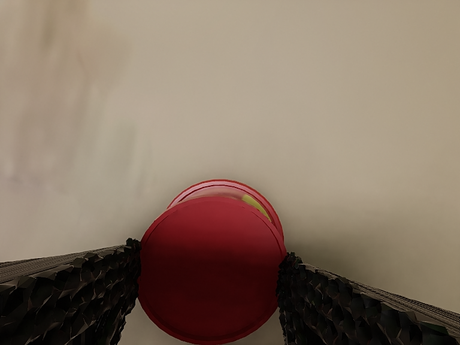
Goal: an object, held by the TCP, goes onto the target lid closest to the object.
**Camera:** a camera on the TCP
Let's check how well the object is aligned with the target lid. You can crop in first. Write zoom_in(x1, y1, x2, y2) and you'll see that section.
zoom_in(70, 85, 330, 345)
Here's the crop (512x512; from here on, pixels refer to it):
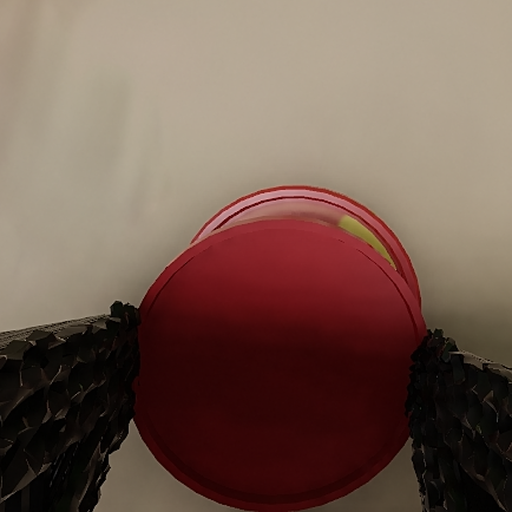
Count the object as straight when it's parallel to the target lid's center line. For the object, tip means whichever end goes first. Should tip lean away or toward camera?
away
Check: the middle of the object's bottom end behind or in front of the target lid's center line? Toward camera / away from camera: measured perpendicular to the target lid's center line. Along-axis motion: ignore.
Behind
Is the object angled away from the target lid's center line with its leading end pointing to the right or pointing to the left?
Left
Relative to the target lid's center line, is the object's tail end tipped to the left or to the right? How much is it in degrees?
8° right
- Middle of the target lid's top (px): [294, 312]
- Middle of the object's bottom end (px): [280, 357]
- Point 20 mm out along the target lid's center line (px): [282, 349]
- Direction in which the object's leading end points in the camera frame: [-0.07, -0.10, 0.99]
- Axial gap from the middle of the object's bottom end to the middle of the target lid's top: 14 mm
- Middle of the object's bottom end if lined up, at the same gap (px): [287, 335]
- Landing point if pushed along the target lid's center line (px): [288, 331]
